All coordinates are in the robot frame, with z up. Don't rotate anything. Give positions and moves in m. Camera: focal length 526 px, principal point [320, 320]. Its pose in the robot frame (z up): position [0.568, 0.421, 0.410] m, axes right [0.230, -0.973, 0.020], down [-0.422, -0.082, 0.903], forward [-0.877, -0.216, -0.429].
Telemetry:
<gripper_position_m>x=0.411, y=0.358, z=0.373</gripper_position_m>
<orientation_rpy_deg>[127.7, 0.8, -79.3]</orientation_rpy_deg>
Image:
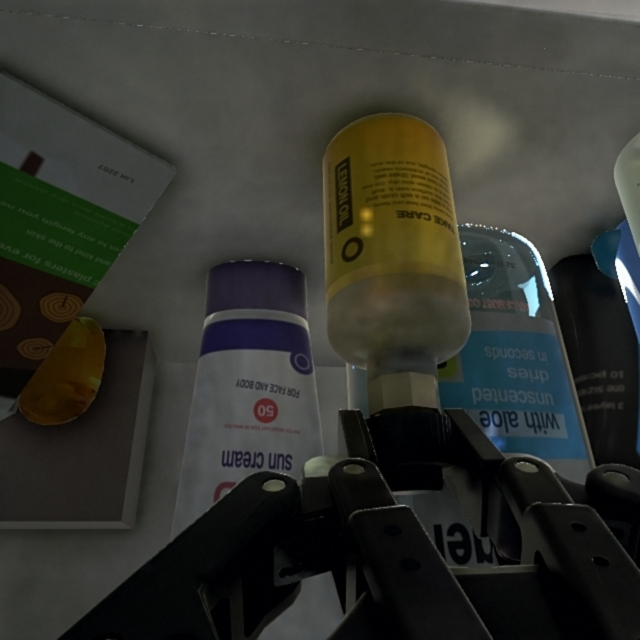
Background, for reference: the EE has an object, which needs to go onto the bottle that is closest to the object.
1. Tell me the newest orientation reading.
[127.7, 0.8, -79.3]
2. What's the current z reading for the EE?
0.373
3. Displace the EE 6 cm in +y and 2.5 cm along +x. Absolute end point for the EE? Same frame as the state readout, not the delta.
x=0.436, y=0.418, z=0.373
